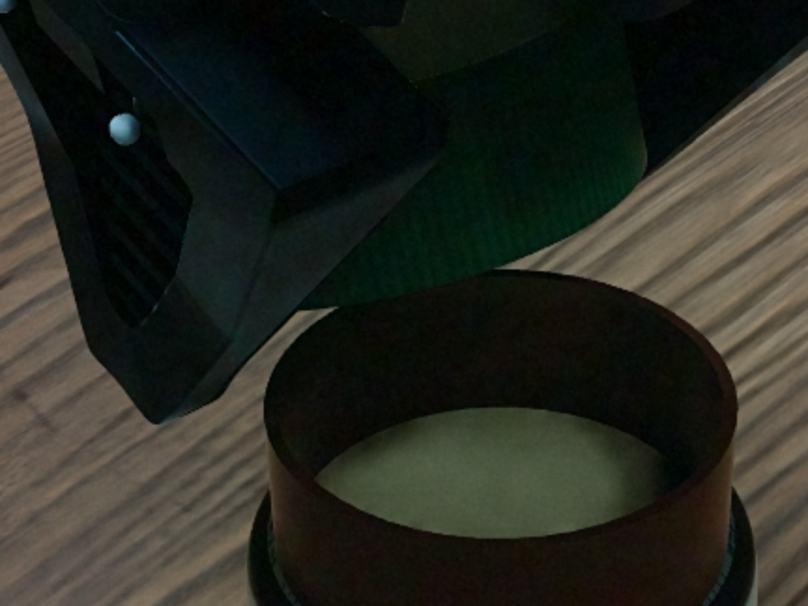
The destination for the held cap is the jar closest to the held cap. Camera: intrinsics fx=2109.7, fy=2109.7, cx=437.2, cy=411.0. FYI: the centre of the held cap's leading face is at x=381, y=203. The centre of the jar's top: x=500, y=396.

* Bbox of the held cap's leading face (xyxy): [120, 111, 646, 314]
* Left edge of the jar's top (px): x=262, y=402
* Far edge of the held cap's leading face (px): x=393, y=123
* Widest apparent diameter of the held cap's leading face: 540 px
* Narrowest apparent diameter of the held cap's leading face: 170 px
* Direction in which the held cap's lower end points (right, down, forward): [0.20, 0.89, 0.41]
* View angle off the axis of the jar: 54 degrees
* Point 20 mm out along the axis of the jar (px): x=499, y=260
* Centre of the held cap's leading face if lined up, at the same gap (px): x=499, y=273
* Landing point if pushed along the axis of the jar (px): x=386, y=322

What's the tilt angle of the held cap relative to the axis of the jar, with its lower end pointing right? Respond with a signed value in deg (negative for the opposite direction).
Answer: 10

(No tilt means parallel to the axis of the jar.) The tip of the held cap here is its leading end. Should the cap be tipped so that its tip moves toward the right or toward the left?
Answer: Its tip should move toward the left.

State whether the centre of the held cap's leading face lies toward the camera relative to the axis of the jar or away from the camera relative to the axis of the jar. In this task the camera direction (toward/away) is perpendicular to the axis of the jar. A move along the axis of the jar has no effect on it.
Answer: Away

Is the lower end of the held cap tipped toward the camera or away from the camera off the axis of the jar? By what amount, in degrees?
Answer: Toward, 12 degrees

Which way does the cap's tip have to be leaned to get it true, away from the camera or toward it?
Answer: Away
